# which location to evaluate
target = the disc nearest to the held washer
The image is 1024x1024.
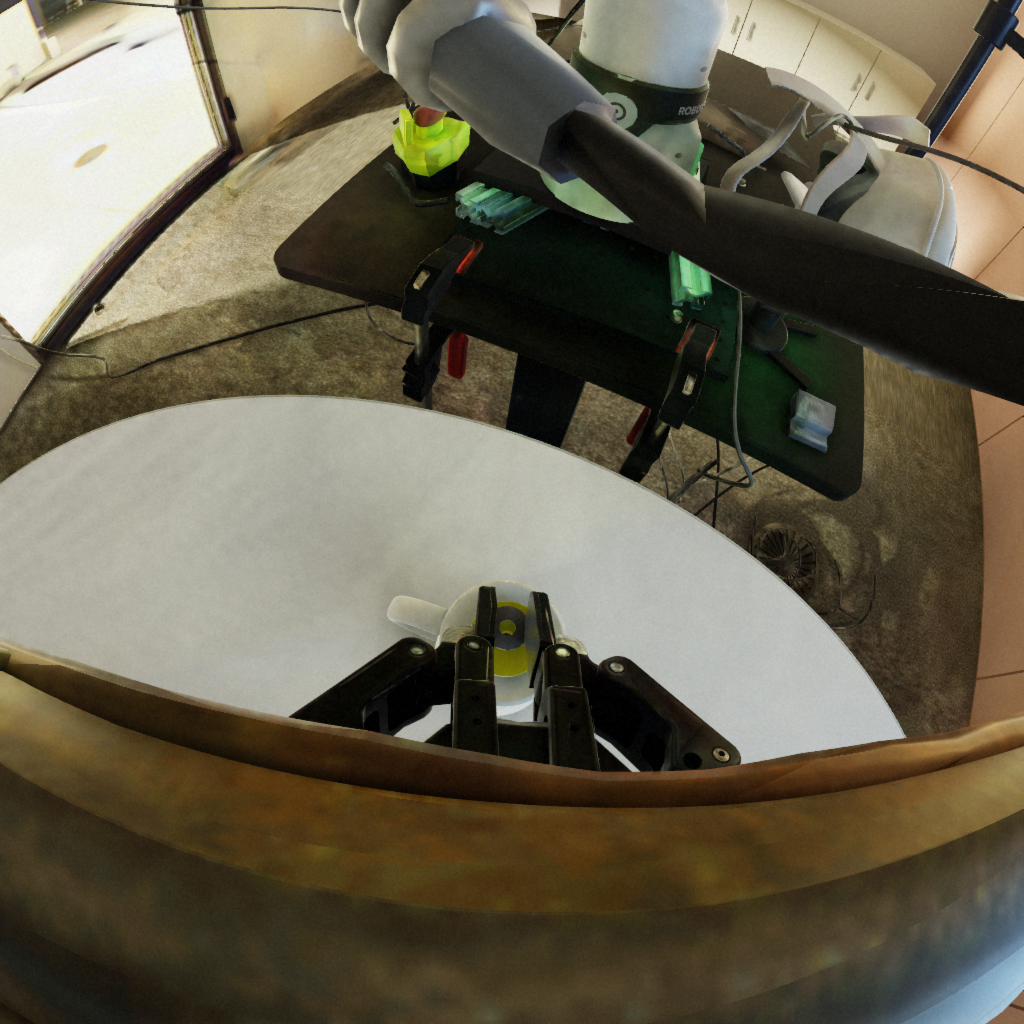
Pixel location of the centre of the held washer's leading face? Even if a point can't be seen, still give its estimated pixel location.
(507, 628)
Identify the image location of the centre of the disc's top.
(507, 638)
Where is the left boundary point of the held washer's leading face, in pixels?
(484, 628)
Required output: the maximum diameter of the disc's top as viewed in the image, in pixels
77
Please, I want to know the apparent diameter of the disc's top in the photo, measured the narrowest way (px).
75
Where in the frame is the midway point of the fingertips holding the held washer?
(510, 607)
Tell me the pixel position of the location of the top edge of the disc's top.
(507, 600)
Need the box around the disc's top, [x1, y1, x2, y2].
[469, 600, 545, 676]
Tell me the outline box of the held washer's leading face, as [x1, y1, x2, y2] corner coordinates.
[485, 607, 528, 650]
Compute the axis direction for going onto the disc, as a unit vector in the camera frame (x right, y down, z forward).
[-0.08, 0.34, 0.94]
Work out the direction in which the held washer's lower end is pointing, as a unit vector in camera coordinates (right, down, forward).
[-0.12, 0.40, 0.91]
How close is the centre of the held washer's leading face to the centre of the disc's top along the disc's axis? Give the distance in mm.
Unclear when looking along the axis: about 17 to 43 mm. A look from the side would help.
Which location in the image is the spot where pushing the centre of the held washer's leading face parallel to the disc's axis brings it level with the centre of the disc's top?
(503, 634)
